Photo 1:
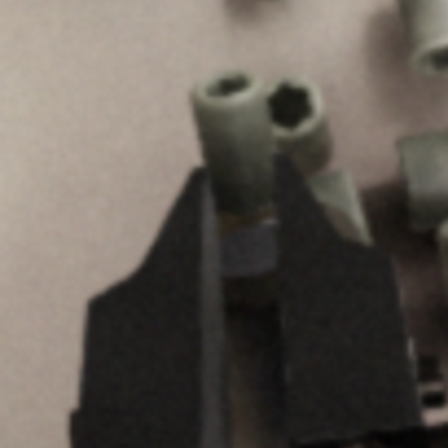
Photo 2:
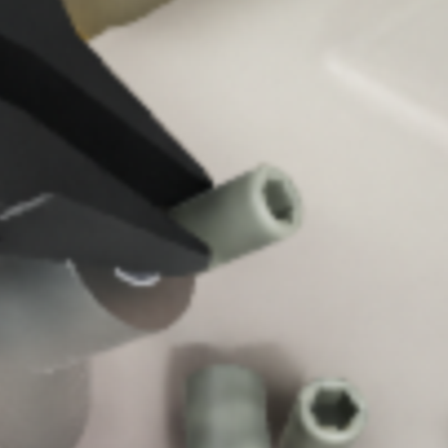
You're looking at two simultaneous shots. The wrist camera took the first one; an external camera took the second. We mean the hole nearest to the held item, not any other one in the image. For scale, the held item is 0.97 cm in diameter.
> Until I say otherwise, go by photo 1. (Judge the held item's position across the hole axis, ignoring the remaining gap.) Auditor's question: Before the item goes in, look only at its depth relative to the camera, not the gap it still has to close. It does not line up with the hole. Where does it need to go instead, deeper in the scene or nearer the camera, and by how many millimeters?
Nearer the camera, 5.5 mm
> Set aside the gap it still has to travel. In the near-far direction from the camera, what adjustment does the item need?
Move it nearer the camera.
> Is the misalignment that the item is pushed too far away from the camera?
Yes
